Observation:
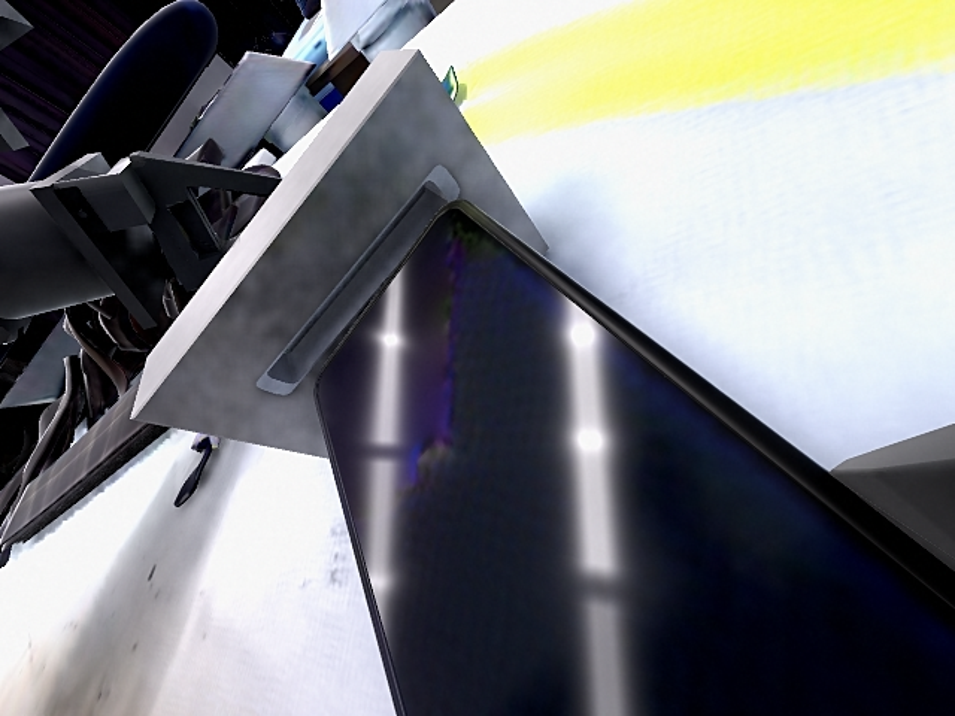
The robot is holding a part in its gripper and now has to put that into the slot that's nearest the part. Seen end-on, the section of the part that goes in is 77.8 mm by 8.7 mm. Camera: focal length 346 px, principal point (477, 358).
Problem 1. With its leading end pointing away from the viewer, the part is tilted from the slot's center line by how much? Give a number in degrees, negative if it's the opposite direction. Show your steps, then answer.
Leading end at (384, 299)
50 mm back along its center line: (452, 414)
If it were straight, that would be at (452, 403)
The difference has a component of 9.6 px away from the viewer
At about 2.74 px/mm, that's 9.6 / 2.74 = 3.5 mm
Its back end leans asin(3.5 / 50) = 4° that way, so its leading end points toward the viewer
Final answer: -4

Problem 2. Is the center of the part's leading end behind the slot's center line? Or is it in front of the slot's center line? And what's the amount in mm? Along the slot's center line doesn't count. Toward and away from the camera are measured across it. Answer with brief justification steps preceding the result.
Leading end at (384, 299), slot at (356, 290)
Gap along the axis ≈ 4.2 mm
Pushed straight in, it lands at (380, 293)
Its miss has a component of 14.5 px away from the viewer
Scale that way ≈ 2.87 px/mm
Offset = 14.5 / 2.87 = 5.1 mm
Final answer: Behind, 5.1 mm

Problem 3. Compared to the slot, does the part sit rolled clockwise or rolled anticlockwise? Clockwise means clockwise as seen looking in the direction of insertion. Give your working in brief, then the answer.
Across its leading end, its midline runs from (325, 377) to (453, 208)
Matched to the slot, that would run from (315, 374) to (460, 216)
So it's rolled about 6° anticlockwise
Final answer: Anticlockwise
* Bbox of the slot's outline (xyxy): [267, 183, 447, 383]
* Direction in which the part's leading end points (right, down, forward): [-0.47, -0.63, 0.62]
